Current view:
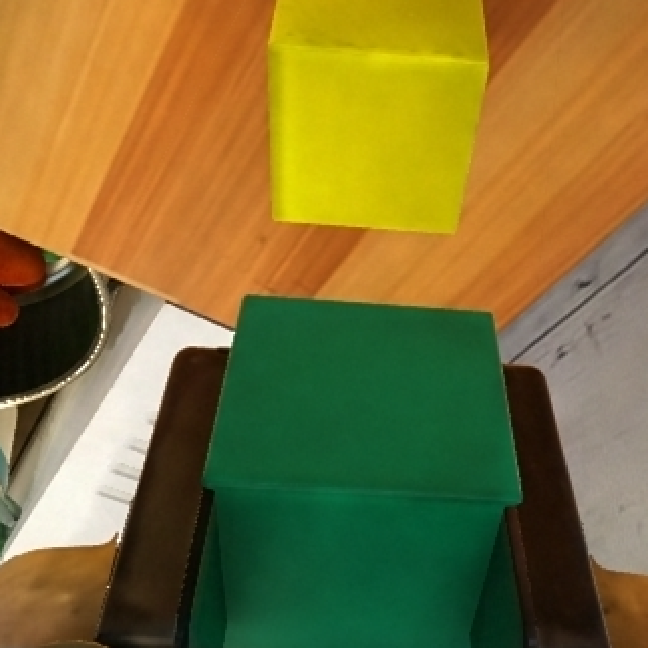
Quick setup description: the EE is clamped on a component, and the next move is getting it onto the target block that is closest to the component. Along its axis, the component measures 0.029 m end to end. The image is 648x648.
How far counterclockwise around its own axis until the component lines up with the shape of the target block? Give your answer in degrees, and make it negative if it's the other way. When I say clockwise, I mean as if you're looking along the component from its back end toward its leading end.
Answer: 0
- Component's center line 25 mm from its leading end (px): [355, 552]
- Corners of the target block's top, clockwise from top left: [265, 45], [491, 64], [456, 237], [270, 223]
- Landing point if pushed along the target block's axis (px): [369, 209]
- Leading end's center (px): [360, 393]
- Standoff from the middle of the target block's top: 36 mm
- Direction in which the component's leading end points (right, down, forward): [0.02, -0.68, 0.73]

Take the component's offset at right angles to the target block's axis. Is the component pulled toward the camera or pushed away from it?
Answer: pushed

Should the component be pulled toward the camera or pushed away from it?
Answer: pulled
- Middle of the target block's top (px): [370, 151]

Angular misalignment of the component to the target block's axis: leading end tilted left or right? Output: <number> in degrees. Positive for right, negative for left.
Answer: 0

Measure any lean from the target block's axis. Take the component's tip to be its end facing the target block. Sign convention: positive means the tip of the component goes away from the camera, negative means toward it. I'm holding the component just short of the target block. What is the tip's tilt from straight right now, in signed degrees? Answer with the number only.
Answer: 9
